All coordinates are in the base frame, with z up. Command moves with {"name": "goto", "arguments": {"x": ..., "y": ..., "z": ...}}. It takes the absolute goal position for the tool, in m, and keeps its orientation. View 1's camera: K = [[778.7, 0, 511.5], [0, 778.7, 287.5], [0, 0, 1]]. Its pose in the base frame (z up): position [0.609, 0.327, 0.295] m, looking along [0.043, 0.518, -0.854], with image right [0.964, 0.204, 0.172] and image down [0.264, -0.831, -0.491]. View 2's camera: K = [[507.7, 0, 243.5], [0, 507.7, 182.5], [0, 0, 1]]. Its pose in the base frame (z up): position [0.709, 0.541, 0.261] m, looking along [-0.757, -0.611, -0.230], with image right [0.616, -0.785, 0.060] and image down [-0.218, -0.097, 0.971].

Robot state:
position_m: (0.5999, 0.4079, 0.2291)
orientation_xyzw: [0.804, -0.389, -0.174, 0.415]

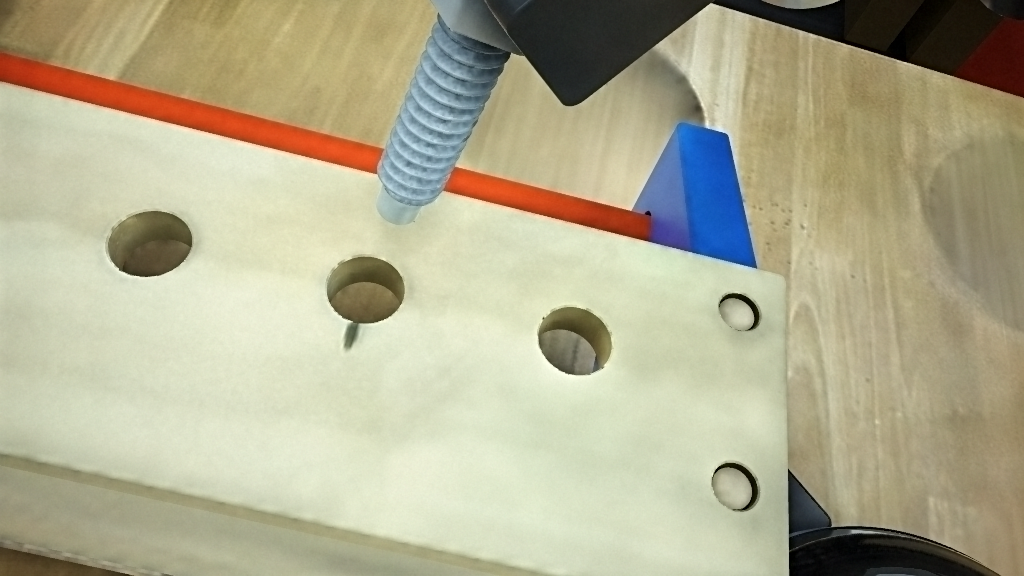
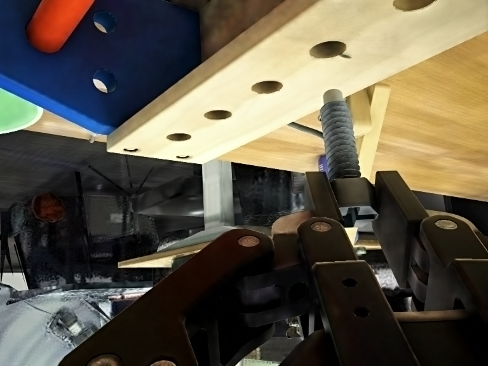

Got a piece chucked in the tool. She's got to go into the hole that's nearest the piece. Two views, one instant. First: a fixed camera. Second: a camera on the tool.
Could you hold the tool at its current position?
{"name": "goto", "arguments": {"x": 0.5999, "y": 0.4079, "z": 0.2291}}

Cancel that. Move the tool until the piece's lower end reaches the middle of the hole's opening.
{"name": "goto", "arguments": {"x": 0.5964, "y": 0.4034, "z": 0.2081}}
